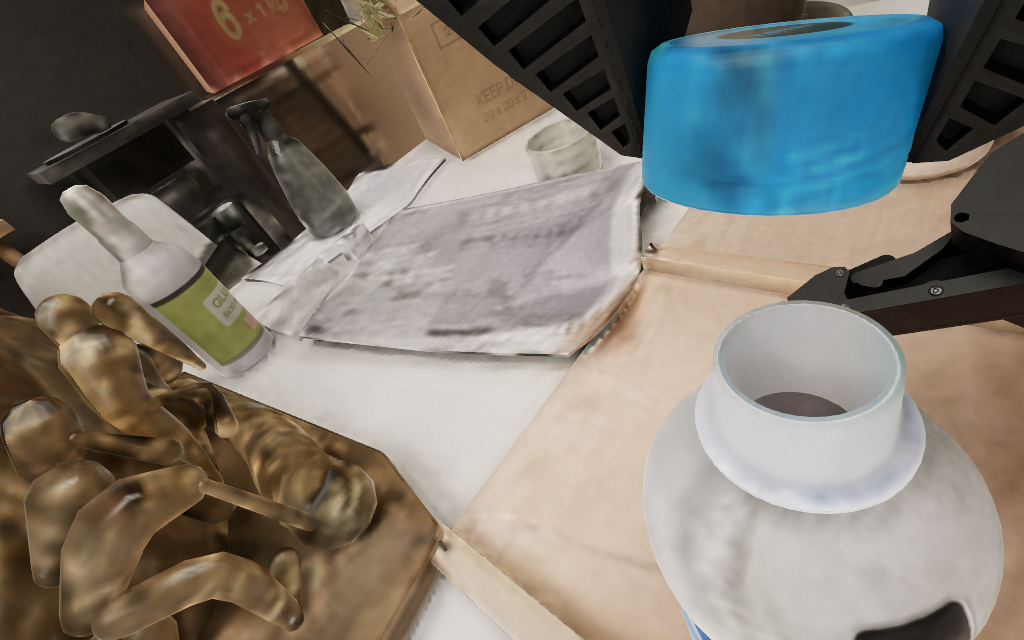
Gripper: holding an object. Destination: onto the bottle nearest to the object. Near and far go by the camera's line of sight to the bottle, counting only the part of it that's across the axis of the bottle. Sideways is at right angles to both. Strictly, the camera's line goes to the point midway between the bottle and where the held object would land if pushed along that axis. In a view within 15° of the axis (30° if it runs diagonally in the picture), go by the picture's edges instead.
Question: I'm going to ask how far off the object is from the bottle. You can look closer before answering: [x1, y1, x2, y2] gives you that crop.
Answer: [454, 60, 1024, 630]
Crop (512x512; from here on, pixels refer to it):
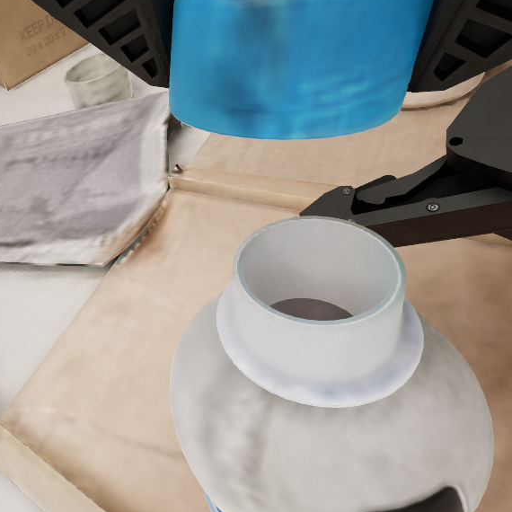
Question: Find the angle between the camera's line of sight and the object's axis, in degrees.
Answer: 72.8
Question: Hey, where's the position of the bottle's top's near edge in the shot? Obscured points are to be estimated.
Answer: (313, 330)
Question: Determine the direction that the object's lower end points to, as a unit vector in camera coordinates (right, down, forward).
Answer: [0.12, 0.83, 0.54]
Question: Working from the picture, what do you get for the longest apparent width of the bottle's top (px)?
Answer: 176
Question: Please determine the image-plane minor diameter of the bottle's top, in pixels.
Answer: 113
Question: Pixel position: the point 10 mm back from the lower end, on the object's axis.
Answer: (284, 31)
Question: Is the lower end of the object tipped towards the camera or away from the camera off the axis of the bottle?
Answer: Towards
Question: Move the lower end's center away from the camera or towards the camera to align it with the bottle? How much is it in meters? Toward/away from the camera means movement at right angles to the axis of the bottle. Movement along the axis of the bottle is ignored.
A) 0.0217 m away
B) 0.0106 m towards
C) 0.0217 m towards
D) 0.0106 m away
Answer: B
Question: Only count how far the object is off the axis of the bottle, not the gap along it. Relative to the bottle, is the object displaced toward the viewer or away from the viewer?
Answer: Away from the viewer
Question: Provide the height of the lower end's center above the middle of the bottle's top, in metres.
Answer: 0.0256
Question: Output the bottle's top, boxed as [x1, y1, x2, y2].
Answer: [232, 215, 407, 330]
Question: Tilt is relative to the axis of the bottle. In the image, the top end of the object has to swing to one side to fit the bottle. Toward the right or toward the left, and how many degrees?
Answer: Toward the left, 9.0°
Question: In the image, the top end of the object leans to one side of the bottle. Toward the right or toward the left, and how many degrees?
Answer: Toward the right, 9.0°
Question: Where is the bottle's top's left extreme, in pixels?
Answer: (231, 263)
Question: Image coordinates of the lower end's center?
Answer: (273, 103)
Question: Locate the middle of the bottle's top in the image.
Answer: (311, 266)
